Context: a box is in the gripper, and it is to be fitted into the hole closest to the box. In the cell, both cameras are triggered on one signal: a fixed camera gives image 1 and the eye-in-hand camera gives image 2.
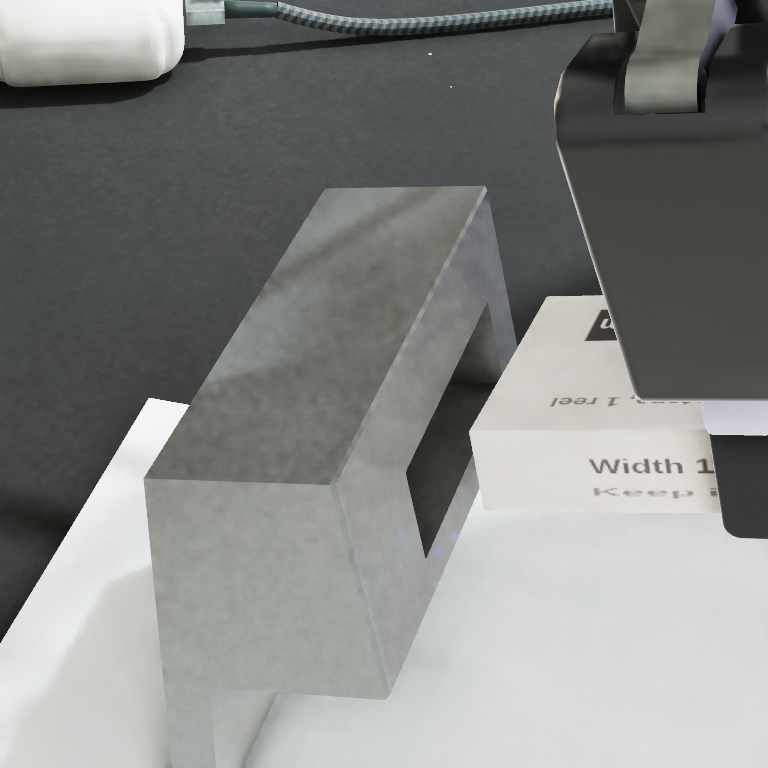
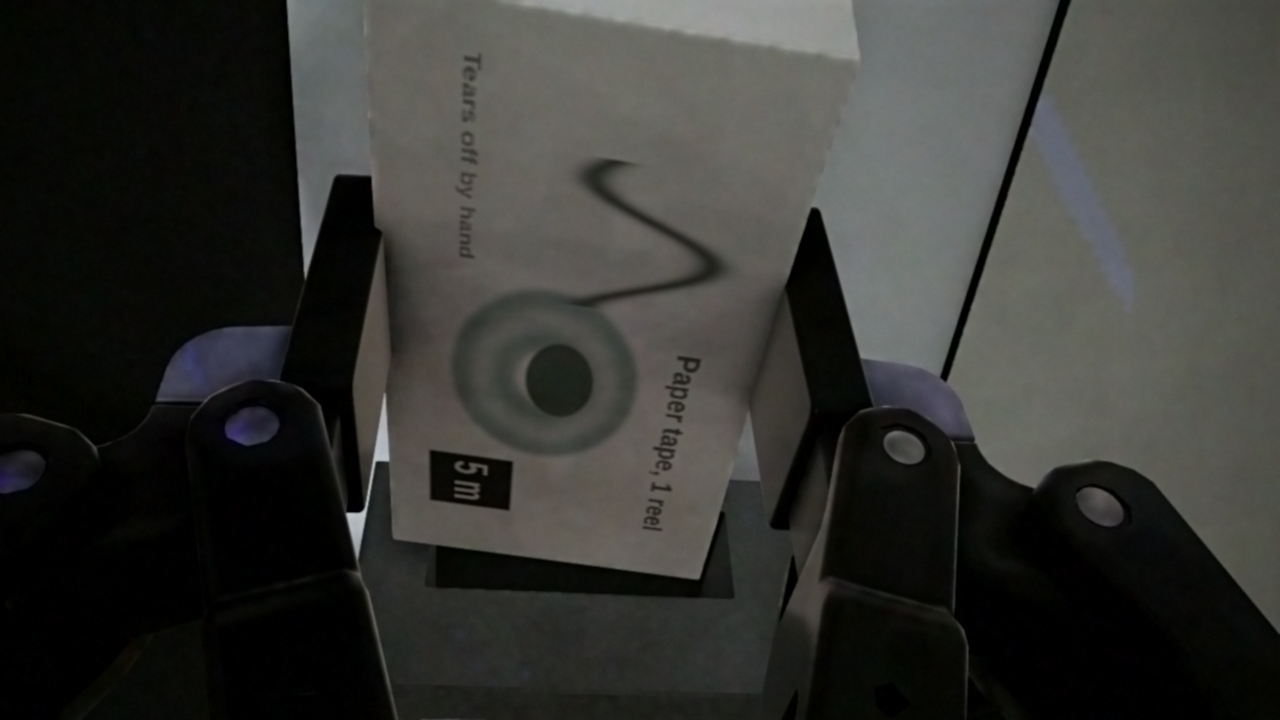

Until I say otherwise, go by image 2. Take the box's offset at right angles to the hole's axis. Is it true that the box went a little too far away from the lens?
No
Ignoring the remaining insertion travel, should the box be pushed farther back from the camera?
Yes.
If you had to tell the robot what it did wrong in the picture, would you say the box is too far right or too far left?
I'd say it's too far left.
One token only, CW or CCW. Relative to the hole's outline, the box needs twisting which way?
CCW
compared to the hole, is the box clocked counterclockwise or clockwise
clockwise
